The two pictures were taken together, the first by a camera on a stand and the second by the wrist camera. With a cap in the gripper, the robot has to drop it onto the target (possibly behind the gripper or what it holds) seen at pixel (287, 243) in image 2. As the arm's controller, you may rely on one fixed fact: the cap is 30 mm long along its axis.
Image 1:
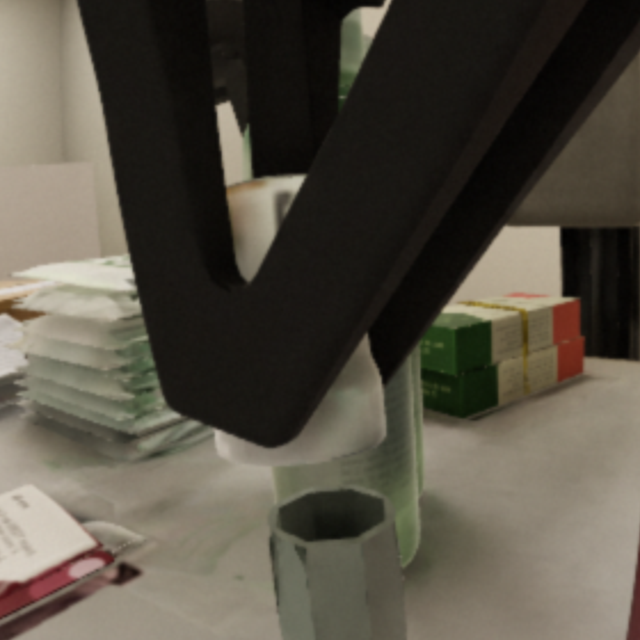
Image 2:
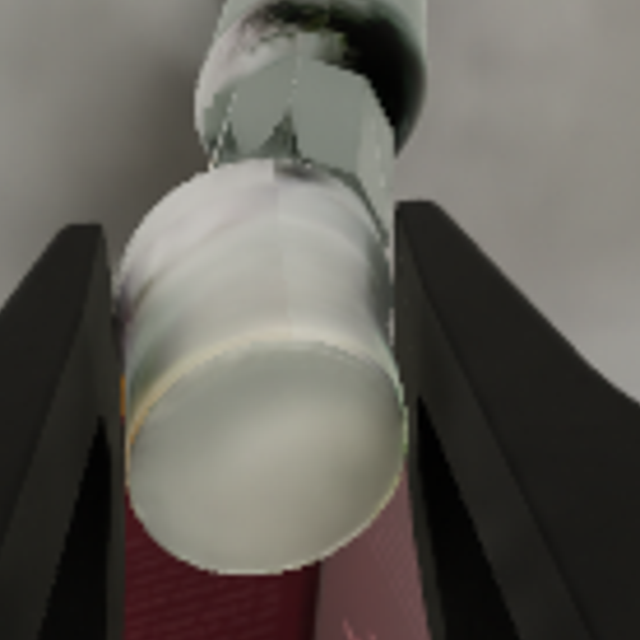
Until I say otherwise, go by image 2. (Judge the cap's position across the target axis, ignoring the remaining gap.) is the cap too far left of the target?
yes
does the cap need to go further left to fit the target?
no
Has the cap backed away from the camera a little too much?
No
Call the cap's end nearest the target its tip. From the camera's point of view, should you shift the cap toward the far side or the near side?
The far side
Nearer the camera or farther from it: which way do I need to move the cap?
Farther from it.
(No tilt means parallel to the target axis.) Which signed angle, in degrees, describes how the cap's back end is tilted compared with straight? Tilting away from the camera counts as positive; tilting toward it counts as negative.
-6°
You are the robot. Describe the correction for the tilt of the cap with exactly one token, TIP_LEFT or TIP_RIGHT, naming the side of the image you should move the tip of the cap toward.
TIP_RIGHT
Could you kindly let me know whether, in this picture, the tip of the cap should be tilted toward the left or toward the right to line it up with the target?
The tip should be tilted toward the right.
